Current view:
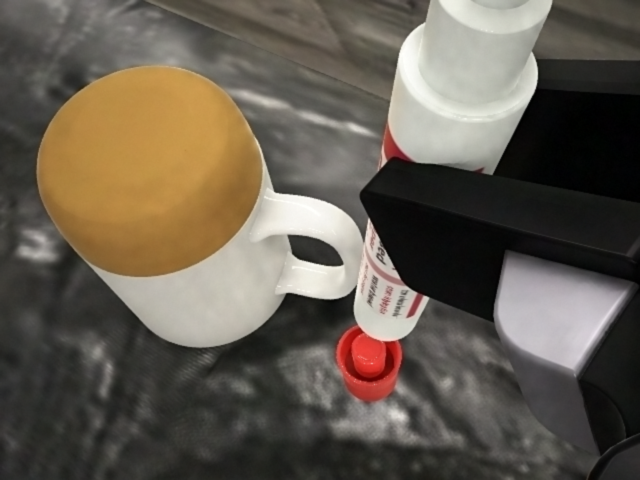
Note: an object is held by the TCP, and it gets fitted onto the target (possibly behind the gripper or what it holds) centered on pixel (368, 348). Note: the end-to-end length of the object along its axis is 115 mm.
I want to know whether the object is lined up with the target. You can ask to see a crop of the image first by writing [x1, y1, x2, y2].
[310, 210, 490, 390]
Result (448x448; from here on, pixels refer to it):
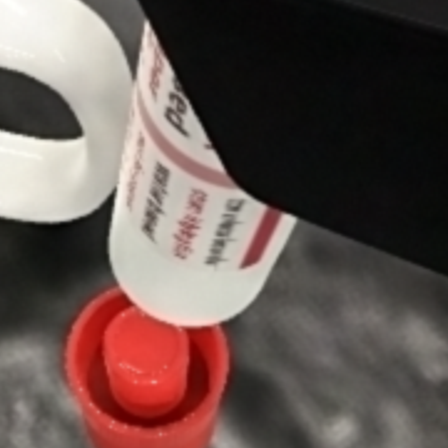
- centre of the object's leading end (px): [188, 250]
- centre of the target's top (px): [146, 343]
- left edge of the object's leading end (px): [108, 248]
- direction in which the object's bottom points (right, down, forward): [-0.01, 0.43, 0.90]
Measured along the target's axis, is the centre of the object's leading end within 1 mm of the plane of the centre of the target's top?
no
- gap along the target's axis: 14.1 mm
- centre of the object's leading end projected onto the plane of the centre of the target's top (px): [187, 296]
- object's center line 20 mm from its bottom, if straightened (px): [189, 171]
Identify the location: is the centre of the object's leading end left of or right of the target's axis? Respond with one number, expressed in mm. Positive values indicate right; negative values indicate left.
4.8
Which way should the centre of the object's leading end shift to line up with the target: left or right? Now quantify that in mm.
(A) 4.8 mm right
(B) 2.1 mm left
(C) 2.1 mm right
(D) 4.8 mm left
D
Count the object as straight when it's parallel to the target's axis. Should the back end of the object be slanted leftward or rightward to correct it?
It should be slanted leftward.
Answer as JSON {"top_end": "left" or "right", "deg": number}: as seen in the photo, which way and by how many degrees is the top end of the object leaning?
{"top_end": "right", "deg": 5.7}
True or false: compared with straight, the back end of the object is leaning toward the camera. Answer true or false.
true
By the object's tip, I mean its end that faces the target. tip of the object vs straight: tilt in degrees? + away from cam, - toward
+2.8°
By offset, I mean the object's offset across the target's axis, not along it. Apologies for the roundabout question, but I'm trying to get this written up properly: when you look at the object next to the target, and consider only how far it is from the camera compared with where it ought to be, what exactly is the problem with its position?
It's too far from the camera
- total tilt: 6.4°
